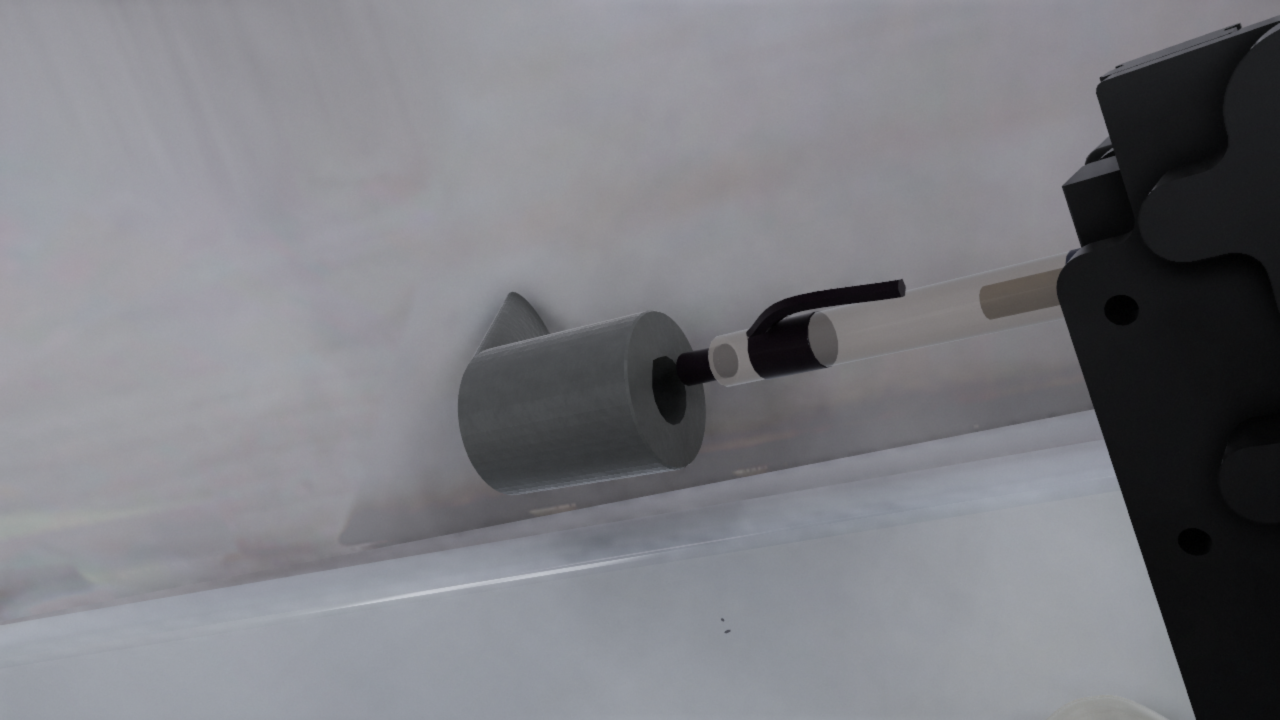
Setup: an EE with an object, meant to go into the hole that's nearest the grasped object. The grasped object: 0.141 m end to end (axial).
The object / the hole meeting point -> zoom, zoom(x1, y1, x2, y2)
zoom(540, 230, 850, 540)
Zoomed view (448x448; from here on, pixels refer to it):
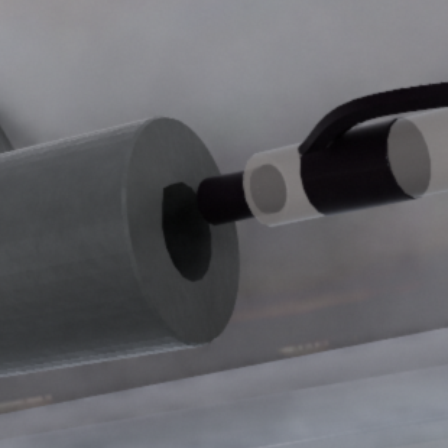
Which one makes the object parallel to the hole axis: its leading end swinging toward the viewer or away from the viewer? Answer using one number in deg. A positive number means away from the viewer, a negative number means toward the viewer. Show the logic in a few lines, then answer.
If it were straight, the object would be seen about 64° from end-on
It's seen about 53° from end-on
Its tail end leans 64 - 53 = 11° toward the viewer, so its leading end points away from the viewer
So: -11
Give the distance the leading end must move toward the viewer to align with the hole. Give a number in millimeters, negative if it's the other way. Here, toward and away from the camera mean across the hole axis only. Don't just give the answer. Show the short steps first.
Leading end at (211, 201), hole at (186, 229)
Gap along the axis ≈ 3.3 mm
Pushed straight in, it lands at (191, 205)
Its miss has a component of 9.9 px away from the viewer
Scale that way ≈ 3.13 px/mm
Offset = 9.9 / 3.13 = 3.2 mm
So: 3.2
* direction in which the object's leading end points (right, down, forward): [-0.75, 0.18, 0.64]
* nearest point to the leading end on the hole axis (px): (205, 225)
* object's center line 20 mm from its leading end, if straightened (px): (336, 176)
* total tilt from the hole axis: 11°
